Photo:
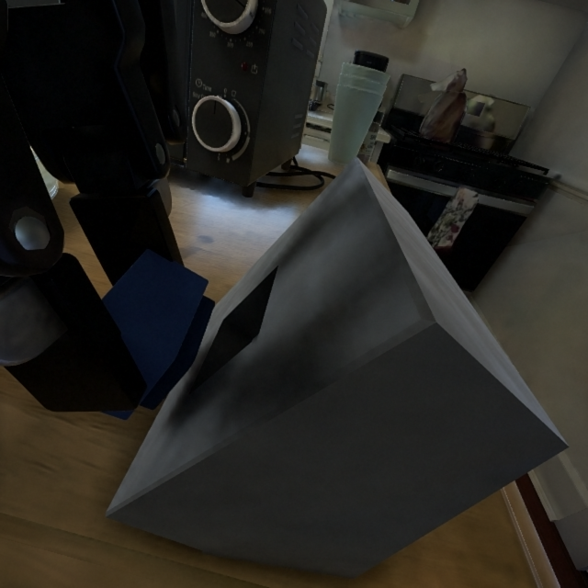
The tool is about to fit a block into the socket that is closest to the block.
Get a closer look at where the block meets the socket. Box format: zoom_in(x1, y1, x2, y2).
zoom_in(30, 190, 350, 510)
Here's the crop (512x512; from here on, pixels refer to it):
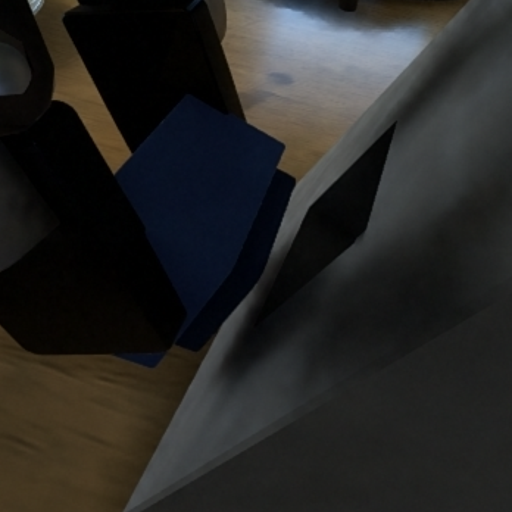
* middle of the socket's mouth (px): (329, 217)
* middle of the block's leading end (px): (249, 260)
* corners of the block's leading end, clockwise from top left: (300, 172), (261, 279), (192, 359), (241, 248)
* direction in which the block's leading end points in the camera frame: [0.79, 0.50, 0.36]
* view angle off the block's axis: 81 degrees
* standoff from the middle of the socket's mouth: 6.6 mm
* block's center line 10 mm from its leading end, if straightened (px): (200, 231)
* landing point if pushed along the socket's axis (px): (279, 278)
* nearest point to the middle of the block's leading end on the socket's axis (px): (300, 197)
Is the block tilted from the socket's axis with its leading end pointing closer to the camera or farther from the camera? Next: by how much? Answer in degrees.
1 degree farther
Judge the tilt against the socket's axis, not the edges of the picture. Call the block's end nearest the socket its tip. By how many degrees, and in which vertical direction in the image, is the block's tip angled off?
6° up
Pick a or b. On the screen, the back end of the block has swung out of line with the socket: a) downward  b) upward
a
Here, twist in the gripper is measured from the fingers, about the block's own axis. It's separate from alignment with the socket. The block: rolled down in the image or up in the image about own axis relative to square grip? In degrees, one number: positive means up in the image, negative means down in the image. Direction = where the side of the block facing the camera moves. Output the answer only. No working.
2
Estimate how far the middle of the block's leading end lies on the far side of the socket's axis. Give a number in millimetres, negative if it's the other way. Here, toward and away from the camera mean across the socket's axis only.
5.9
